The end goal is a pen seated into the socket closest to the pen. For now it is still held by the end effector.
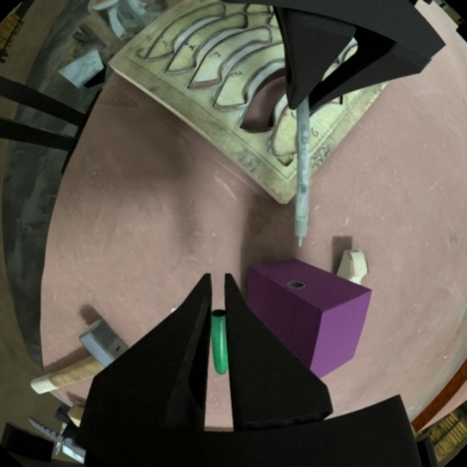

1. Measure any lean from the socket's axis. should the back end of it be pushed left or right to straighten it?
left
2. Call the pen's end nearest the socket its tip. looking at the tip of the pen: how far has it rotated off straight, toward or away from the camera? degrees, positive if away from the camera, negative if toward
+6°
